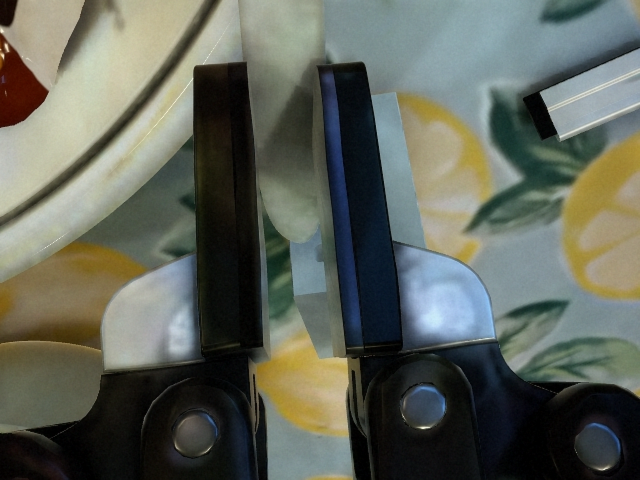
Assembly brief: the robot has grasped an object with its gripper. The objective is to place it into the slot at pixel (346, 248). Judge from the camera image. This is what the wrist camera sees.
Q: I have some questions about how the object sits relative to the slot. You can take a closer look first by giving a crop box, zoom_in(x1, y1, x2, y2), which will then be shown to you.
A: zoom_in(160, 70, 410, 320)
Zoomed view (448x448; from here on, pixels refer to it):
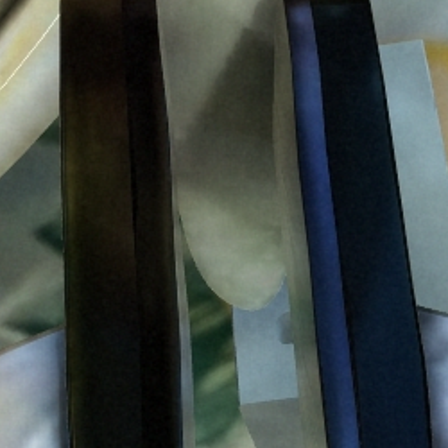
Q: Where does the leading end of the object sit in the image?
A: (249, 306)
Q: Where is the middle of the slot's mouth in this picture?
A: (334, 319)
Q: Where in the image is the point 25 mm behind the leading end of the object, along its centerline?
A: (238, 193)
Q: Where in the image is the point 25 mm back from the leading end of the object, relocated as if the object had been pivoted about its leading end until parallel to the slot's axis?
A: (215, 196)
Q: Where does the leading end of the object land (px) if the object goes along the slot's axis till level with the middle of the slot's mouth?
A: (256, 328)
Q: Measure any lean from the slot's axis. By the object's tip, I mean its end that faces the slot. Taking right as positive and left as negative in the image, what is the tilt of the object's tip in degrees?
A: -5°
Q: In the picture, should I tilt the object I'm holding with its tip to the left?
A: No
